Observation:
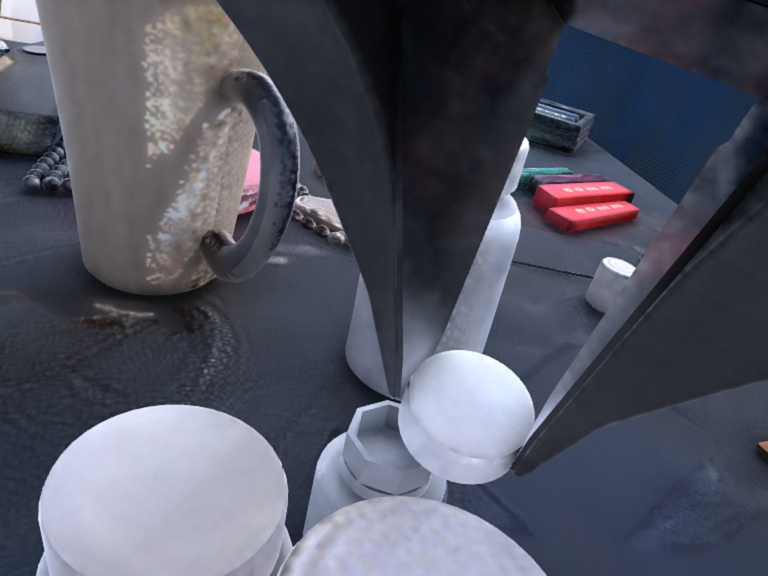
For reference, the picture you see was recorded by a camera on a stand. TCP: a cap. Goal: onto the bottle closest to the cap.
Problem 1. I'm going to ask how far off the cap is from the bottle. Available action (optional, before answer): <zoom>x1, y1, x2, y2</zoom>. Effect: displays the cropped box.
<zoom>300, 276, 600, 576</zoom>
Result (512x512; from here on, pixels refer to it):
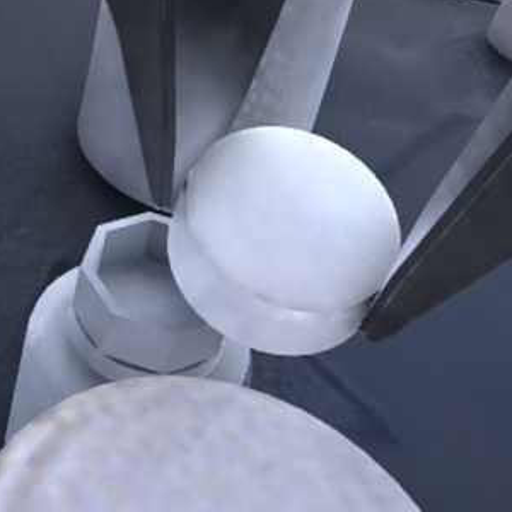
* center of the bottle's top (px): (162, 268)
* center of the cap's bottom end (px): (270, 260)
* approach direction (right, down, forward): [-0.19, 0.84, 0.51]
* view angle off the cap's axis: 36.1°
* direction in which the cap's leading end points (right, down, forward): [-0.17, 0.70, 0.69]
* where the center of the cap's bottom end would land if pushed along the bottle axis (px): (254, 306)
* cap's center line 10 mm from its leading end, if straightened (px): (291, 201)

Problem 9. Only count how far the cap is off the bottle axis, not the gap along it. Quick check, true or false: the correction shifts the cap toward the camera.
False

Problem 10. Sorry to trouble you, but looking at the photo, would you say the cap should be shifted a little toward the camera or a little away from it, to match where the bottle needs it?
away

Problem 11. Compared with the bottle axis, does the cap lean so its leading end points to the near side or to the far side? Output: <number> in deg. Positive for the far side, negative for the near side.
13.1

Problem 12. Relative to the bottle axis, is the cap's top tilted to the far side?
no
